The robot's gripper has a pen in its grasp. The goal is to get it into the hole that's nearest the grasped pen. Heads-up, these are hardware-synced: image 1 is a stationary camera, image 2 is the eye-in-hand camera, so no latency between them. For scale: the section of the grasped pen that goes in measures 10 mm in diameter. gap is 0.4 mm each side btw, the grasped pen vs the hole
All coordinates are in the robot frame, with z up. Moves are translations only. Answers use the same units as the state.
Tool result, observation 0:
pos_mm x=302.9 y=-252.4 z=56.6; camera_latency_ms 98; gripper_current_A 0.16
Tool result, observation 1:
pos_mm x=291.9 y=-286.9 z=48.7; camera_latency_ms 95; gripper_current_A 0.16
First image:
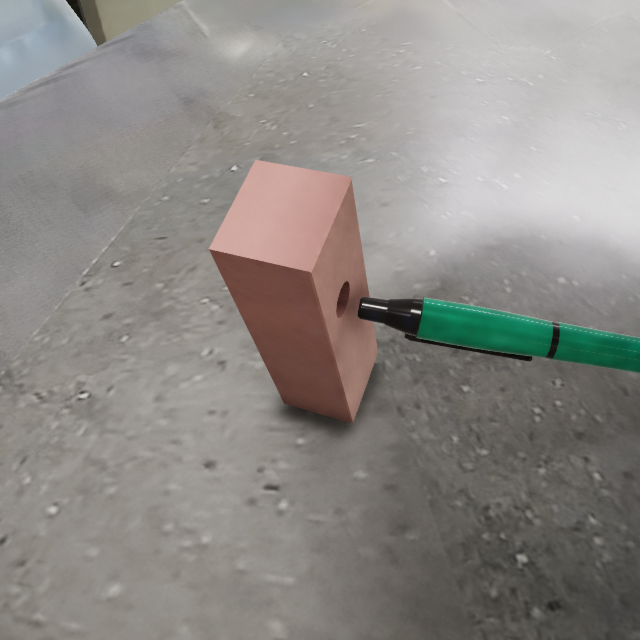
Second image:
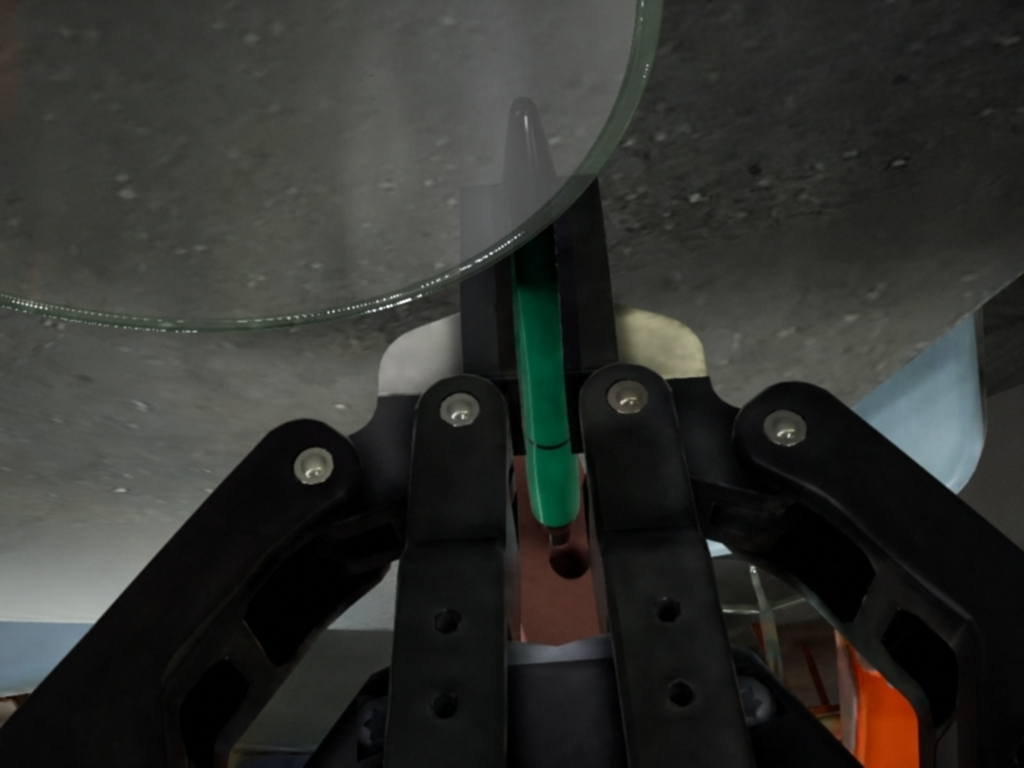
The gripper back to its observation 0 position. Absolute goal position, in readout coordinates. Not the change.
x=302.9 y=-252.4 z=56.6
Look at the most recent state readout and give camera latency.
95 ms
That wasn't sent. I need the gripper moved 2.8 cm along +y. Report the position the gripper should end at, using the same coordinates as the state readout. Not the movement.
x=291.9 y=-258.9 z=48.7
